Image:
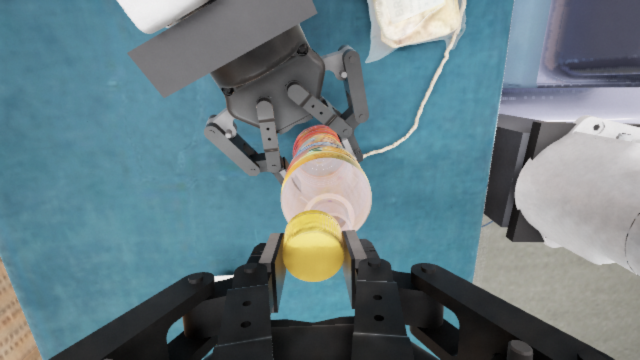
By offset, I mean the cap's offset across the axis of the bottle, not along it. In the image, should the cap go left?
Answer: No

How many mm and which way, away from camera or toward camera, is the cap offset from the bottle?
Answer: 3 mm toward the camera.

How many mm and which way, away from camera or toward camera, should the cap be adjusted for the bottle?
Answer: 3 mm away from the camera.

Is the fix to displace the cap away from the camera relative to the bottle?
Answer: Yes
